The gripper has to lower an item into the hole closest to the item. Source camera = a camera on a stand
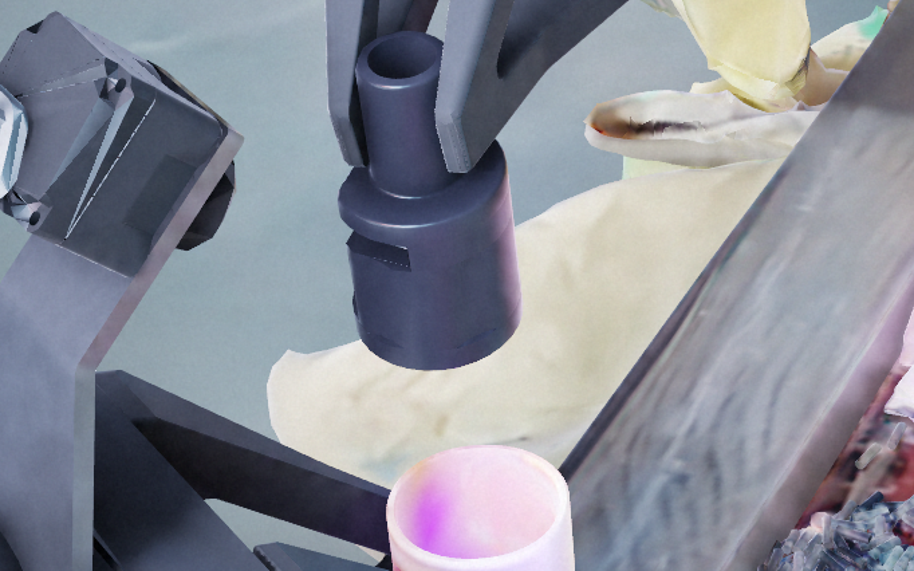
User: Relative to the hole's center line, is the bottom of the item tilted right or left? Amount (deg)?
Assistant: Right, 1°
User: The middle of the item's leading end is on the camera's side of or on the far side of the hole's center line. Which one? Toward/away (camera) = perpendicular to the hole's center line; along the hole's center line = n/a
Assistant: Far side
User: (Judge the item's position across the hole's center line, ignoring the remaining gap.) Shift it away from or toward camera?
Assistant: Toward
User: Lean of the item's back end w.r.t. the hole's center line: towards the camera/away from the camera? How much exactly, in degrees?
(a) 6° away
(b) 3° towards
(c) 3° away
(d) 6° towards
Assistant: d
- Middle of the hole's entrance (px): [477, 502]
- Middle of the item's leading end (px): [439, 315]
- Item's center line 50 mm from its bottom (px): [404, 71]
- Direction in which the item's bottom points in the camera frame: [0.10, 0.75, 0.66]
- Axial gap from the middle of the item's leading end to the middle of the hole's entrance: 33.5 mm
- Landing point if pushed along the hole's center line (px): [457, 473]
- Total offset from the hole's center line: 8.5 mm
